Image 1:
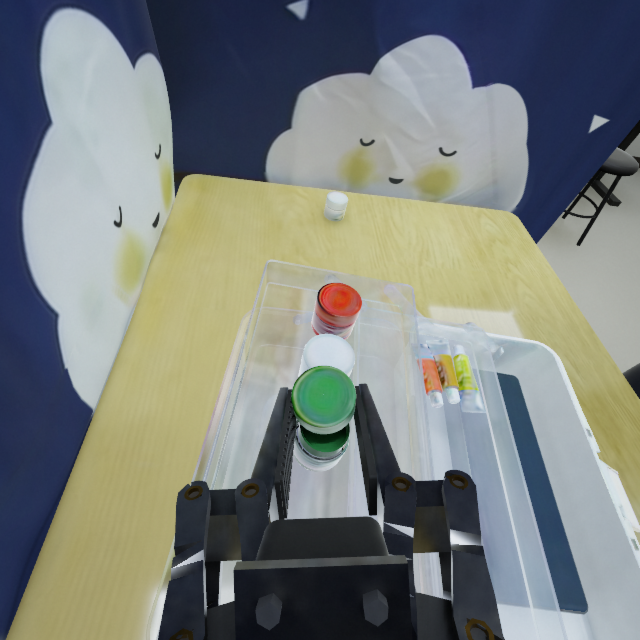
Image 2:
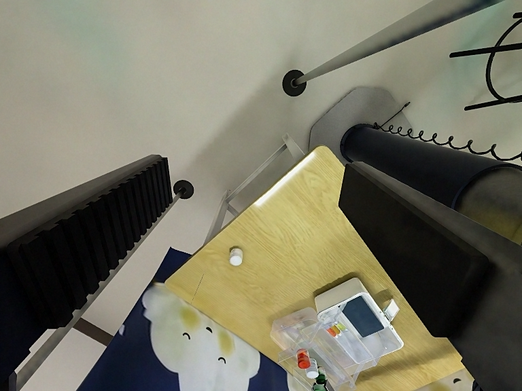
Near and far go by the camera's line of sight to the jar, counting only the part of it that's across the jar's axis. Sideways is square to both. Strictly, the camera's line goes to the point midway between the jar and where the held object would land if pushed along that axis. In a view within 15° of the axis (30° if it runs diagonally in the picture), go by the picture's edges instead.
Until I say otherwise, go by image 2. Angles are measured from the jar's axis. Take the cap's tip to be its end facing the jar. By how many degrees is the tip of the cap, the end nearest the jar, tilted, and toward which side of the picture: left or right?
8° to the right

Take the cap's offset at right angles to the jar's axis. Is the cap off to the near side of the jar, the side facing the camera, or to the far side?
near

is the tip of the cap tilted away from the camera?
no

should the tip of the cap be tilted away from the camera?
yes

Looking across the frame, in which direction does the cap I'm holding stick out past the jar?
To the left.

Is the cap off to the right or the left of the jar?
It's off to the left.

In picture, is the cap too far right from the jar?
No
